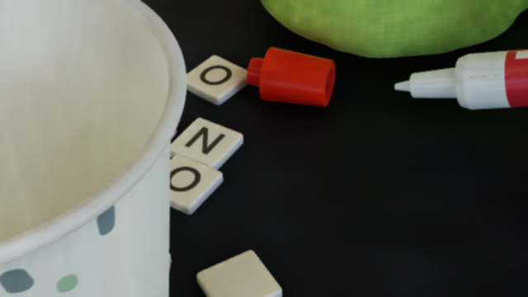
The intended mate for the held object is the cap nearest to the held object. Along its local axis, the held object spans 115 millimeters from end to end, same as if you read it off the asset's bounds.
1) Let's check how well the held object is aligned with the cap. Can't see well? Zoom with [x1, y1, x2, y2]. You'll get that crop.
[260, 0, 490, 230]
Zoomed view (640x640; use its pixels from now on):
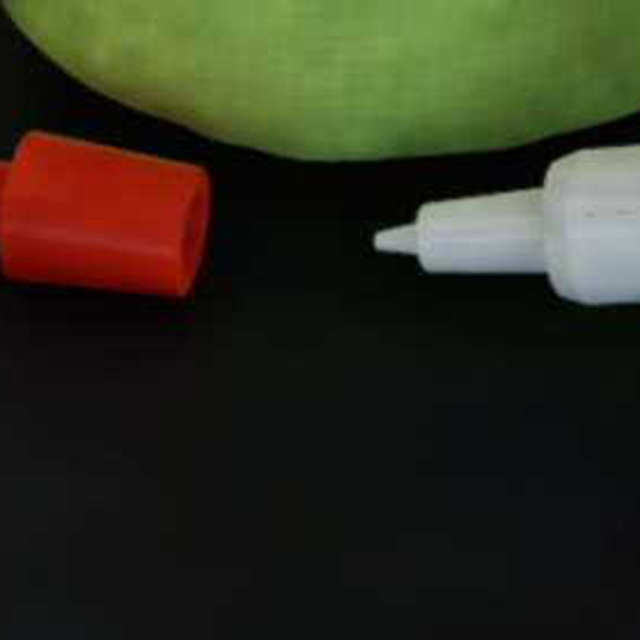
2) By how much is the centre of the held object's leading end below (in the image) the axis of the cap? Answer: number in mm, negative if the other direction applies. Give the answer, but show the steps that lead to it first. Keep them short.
Leading end at (376, 241), cap at (193, 232)
Gap along the axis ≈ 22.7 mm
Pushed straight in, it lands at (192, 212)
Its miss has a component of 20.0 px toward the top of the picture
Scale that way ≈ 8.22 px/mm
Offset = 20.0 / 8.22 = 2.4 mm
Answer: -2.4
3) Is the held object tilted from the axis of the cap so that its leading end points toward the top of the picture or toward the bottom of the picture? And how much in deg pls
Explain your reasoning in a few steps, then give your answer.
Leading end at (376, 241)
20 mm back along its center line: (540, 230)
If it were straight, that would be at (543, 268)
The difference has a component of 36.5 px toward the top of the picture
At about 8.58 px/mm, that's 36.5 / 8.58 = 4.3 mm
Its tail end leans asin(4.3 / 20) = 12° that way, so its leading end points toward the bottom of the picture
Answer: Down, 12°
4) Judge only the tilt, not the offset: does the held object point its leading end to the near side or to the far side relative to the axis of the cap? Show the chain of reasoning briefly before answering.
If it were straight, the held object would be seen about 82° from end-on
It's seen about 72° from end-on
Its tail end leans 82 - 72 = 10° to the near side, so its leading end points to the far side
Answer: Far side
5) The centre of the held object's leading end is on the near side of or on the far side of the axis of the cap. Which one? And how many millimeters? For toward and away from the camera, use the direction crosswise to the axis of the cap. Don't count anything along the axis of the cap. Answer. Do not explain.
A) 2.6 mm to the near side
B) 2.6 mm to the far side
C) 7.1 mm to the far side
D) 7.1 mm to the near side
A
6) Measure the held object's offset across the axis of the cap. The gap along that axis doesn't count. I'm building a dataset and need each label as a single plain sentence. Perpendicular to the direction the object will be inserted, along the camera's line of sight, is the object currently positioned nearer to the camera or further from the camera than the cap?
It is positioned nearer to the camera.
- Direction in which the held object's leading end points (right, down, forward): [-0.90, 0.04, 0.43]
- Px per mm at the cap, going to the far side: 1.7
